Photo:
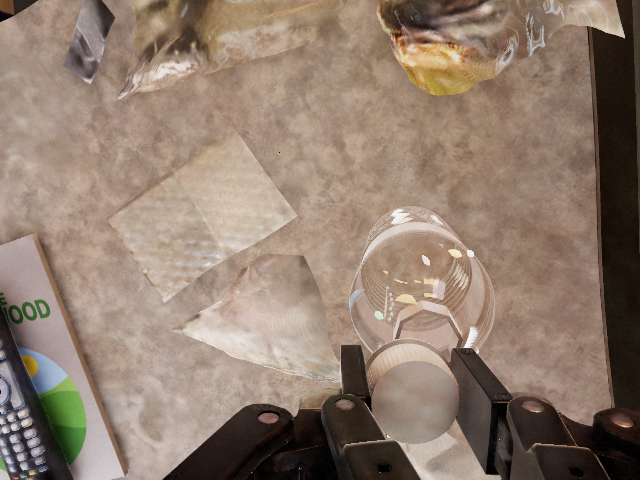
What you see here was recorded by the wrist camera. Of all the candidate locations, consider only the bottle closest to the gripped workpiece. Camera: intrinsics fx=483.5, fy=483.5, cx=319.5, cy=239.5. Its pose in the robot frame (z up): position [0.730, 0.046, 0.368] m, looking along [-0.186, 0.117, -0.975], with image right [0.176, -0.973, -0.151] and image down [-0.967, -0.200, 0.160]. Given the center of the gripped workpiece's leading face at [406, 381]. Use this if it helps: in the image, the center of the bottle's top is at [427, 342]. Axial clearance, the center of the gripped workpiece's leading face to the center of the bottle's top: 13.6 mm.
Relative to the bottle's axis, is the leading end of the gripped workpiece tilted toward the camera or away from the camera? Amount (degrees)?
away, 1°
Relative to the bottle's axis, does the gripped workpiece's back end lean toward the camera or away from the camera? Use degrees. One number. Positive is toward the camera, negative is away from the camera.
1
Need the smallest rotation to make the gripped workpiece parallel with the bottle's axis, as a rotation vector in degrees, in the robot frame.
[-8, -4, 0]
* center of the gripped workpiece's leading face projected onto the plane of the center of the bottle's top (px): [405, 365]
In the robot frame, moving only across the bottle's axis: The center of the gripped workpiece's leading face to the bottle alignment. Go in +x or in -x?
+x
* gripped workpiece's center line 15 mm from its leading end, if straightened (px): [407, 403]
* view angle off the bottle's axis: 21°
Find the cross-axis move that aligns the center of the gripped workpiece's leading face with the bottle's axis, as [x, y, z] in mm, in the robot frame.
[10.4, -5.8, 0.0]
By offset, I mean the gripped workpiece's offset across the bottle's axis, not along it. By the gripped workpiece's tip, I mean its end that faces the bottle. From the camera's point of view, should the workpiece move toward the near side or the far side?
Toward the near side.
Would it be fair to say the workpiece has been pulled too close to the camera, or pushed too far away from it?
pushed
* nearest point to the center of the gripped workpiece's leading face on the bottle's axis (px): [430, 357]
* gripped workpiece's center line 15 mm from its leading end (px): [414, 402]
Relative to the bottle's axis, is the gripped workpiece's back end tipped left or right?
right
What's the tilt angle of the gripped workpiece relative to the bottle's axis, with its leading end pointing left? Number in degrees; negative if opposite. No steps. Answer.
9
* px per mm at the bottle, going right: 2.9
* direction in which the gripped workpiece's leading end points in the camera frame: [0.00, -0.12, 0.99]
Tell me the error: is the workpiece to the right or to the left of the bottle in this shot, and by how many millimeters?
To the left, 8.7 millimeters
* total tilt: 9°
